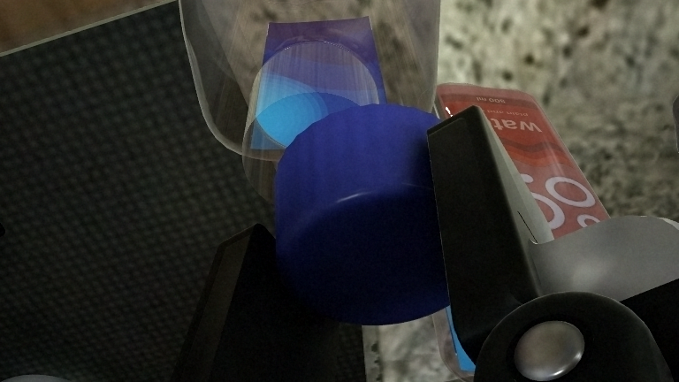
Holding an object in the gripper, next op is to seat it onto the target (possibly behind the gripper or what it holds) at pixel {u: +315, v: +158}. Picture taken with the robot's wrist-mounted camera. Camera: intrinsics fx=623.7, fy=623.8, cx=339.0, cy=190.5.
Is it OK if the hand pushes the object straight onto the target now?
No. Tilt the object's tail end 8° to the near side, pivoting on its leading end. Move the object 9.3 mm left and 2.5 mm to the far side. Then guide it straight on.
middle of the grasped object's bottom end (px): x=373, y=184
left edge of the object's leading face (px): x=274, y=193
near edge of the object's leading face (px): x=371, y=103
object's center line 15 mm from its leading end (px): x=384, y=257
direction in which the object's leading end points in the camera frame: [-0.06, -0.69, 0.72]
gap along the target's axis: 12.6 mm
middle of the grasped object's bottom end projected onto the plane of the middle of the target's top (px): x=367, y=142
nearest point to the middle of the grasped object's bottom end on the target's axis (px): x=315, y=201
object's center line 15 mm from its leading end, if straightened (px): x=382, y=247
